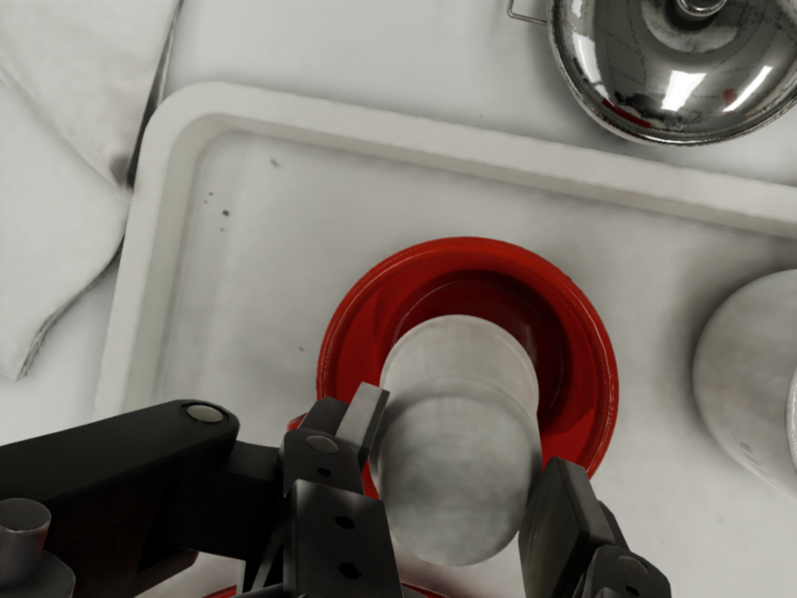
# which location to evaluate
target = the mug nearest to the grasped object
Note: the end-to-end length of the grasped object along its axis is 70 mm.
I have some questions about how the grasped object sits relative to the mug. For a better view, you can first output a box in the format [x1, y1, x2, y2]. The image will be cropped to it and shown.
[190, 140, 630, 580]
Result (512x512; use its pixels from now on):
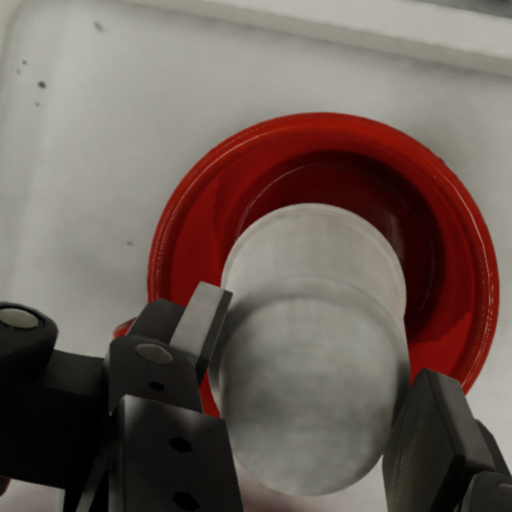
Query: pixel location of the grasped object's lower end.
x=312, y=292
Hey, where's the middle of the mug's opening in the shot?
x=317, y=288
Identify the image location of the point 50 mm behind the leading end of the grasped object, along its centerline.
x=306, y=378
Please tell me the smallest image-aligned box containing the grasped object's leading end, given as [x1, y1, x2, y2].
[221, 202, 405, 378]
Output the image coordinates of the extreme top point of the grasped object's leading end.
x=312, y=202
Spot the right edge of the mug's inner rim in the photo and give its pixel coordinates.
x=483, y=292
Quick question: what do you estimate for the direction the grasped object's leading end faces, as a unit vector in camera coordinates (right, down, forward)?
[0.10, -0.20, 0.97]
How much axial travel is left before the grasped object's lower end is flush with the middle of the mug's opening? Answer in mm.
Hard to tell when looking along the axis: about 0 to 19 mm. A look from the side would help.
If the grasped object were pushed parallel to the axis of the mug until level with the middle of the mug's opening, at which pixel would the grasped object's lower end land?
x=315, y=286
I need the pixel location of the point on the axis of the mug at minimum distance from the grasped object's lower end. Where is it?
x=315, y=294
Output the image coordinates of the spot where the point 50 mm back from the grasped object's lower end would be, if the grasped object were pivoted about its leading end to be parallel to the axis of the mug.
x=292, y=330
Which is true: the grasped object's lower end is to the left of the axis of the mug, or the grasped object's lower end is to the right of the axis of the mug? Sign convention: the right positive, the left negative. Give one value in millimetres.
-1
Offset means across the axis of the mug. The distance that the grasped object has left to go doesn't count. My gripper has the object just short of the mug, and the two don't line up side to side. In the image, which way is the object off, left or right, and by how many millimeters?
Left, 1 mm
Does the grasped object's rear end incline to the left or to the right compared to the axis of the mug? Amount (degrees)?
right, 3 degrees
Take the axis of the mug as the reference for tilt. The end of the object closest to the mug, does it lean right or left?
It leans left.
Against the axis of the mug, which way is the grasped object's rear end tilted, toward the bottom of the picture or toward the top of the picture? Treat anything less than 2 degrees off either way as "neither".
down
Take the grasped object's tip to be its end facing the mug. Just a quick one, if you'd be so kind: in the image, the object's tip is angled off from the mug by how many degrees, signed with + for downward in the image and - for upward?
-11°
